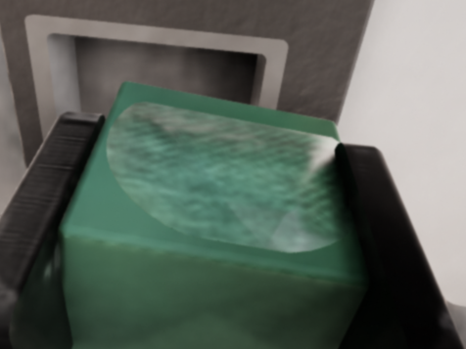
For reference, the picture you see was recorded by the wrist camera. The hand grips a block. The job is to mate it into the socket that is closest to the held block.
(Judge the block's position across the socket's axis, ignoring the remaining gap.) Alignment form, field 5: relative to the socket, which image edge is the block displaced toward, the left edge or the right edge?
Right edge

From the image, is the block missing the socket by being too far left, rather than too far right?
No

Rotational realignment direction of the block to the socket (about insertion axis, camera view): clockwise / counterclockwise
counterclockwise

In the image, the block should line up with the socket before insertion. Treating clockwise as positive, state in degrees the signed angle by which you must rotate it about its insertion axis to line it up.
-5.7°

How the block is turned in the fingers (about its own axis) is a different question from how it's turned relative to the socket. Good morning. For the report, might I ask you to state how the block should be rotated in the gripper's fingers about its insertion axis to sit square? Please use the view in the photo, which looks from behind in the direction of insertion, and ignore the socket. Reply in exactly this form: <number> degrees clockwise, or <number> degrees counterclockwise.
5.3 degrees counterclockwise

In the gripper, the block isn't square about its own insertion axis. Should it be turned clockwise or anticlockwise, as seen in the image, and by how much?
anticlockwise, 5.3°

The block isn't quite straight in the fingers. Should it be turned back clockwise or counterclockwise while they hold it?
It should be turned back counterclockwise, 5.3 degrees.
